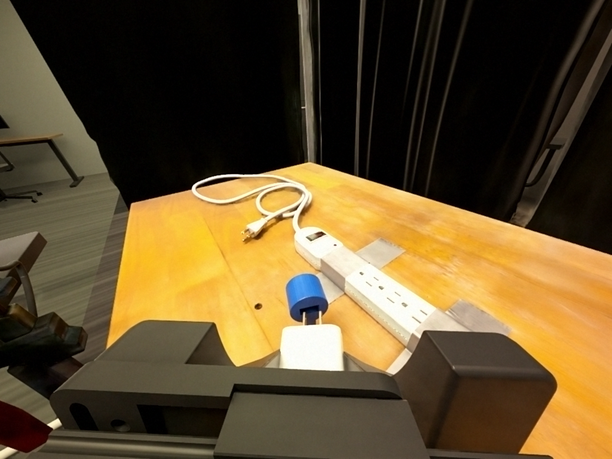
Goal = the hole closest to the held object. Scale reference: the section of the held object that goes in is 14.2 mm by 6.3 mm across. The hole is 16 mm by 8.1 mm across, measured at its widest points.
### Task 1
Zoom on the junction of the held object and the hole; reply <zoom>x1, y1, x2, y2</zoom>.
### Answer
<zoom>270, 280, 370, 380</zoom>
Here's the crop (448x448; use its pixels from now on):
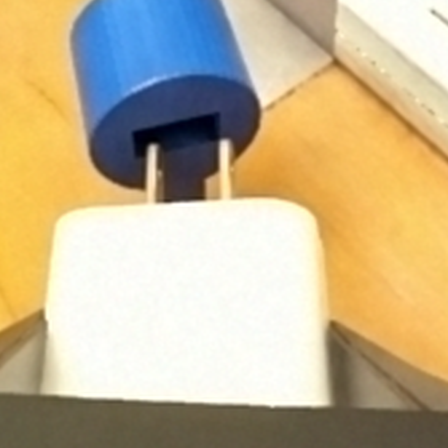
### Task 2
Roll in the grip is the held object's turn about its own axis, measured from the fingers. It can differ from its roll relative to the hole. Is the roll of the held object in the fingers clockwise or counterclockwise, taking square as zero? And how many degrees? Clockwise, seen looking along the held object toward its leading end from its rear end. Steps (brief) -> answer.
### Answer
Across its leading end, its midline runs from (152, 148) to (231, 142)
Square in the fingers, that would run from (151, 143) to (232, 146)
So it's rolled about 13° counterclockwise
=> Counterclockwise, 13 deg
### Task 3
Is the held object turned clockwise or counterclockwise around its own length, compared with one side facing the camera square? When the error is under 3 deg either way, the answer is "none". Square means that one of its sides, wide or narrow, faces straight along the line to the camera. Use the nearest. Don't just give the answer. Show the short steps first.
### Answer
Across its leading end, its midline runs from (152, 148) to (231, 142)
Square to the camera, that would run from (151, 144) to (232, 146)
So it's rolled about 12° counterclockwise
=> Counterclockwise
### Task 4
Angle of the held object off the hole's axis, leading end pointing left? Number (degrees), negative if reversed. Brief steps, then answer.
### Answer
Leading end at (191, 145)
30 mm back along its center line: (188, 335)
If it were straight, that would be at (241, 316)
The difference has a component of 56.1 px left
At about 6.69 px/mm, that's 56.1 / 6.69 = 8.4 mm
Its rear end leans asin(8.4 / 30) = 16° that way, so its leading end points right
=> -16
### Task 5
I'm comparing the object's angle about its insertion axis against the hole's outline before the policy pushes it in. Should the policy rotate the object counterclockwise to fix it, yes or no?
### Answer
No.
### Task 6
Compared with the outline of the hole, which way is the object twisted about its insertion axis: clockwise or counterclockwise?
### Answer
It's twisted counterclockwise.
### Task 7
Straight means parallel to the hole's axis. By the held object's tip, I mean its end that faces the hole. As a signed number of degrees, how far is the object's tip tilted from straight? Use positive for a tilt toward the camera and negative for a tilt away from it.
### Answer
+7°
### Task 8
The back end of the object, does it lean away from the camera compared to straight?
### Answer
Yes
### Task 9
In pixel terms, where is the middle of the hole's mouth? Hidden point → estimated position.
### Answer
(177, 135)
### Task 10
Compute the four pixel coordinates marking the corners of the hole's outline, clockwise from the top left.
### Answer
(131, 131), (220, 111), (220, 139), (134, 159)
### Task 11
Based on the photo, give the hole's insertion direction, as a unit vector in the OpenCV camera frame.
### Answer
[-0.22, -0.51, 0.83]
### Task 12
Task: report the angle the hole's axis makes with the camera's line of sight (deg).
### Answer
55 deg
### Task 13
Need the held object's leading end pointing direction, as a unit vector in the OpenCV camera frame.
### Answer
[0.04, -0.66, 0.75]
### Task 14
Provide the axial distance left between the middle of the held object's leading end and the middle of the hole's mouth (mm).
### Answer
2.3 mm
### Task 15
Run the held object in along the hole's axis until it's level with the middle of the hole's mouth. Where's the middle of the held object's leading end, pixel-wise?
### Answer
(188, 134)
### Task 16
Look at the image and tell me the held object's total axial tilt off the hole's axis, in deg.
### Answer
18 deg
